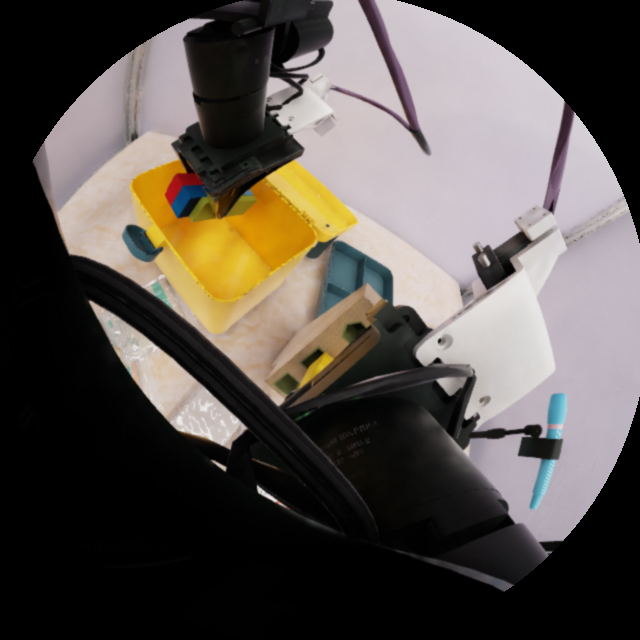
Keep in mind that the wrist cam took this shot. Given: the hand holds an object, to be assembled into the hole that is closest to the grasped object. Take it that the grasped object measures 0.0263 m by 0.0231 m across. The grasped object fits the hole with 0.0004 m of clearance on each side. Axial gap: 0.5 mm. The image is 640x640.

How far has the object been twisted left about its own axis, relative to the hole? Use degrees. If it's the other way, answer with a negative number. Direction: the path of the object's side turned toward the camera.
3

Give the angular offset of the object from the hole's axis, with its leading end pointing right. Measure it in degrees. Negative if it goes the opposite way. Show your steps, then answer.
Leading end at (325, 366)
10 mm back along its center line: (323, 372)
If it were straight, that would be at (323, 372)
The difference has a component of 0.1 px right
At about 1.07 px/mm, that's 0.1 / 1.07 = 0.1 mm
Its back end leans asin(0.1 / 10) = 1° that way, so its leading end points left
Answer: -1

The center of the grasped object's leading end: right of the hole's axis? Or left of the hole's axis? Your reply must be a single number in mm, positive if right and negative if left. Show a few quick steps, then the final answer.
Leading end at (325, 366), hole at (318, 363)
Gap along the axis ≈ 0.5 mm
Pushed straight in, it lands at (326, 366)
Its miss has a component of 7.9 px right
Scale that way ≈ 1.03 px/mm
Offset = 7.9 / 1.03 = 7.7 mm
Answer: 7.7

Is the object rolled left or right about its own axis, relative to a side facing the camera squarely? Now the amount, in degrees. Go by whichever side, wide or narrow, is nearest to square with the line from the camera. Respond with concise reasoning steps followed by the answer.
Across its leading end, its midline runs from (316, 359) to (334, 373)
Square to the camera, that would run from (314, 362) to (337, 371)
So it's rolled about 23° right
Answer: Right, 23°

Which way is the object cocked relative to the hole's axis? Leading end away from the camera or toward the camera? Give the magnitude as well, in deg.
Away, 1°
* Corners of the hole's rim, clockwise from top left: (301, 362), (318, 348), (336, 365), (318, 377)
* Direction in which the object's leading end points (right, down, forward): [0.25, -0.40, 0.88]
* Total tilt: 1°
